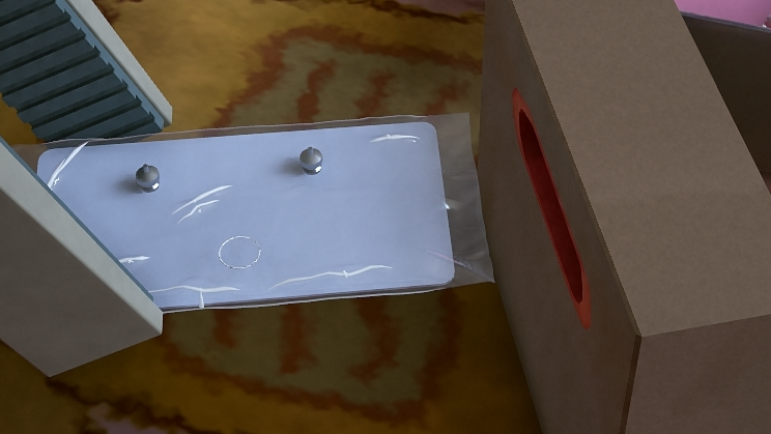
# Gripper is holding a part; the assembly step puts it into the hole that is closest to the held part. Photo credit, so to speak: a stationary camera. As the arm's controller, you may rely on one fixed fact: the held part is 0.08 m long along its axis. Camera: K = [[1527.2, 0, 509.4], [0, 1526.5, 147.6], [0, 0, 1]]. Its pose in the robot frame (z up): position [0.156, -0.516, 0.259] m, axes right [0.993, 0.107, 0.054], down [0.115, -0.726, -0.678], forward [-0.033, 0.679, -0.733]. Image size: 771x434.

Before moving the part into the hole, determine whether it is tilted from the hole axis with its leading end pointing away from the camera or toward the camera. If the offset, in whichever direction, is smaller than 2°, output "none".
Toward
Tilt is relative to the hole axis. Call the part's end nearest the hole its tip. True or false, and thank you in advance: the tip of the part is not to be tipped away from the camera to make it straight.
False
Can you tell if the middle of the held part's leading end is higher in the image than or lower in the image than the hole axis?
Higher
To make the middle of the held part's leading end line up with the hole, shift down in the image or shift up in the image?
Down
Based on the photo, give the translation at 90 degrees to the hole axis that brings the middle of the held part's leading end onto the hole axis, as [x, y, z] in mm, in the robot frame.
[0.8, -2.1, -1.6]
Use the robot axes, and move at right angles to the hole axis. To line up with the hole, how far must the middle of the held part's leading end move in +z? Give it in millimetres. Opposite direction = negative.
-1.6
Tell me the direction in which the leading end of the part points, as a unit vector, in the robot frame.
[0.97, 0.23, 0.02]
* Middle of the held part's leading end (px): (481, 194)
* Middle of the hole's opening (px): (549, 200)
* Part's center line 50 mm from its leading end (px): (181, 216)
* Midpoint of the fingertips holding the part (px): (110, 230)
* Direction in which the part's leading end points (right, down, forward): [0.99, -0.07, 0.11]
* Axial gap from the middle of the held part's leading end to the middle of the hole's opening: 11.3 mm
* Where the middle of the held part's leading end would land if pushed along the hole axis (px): (546, 184)
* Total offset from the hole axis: 2.7 mm
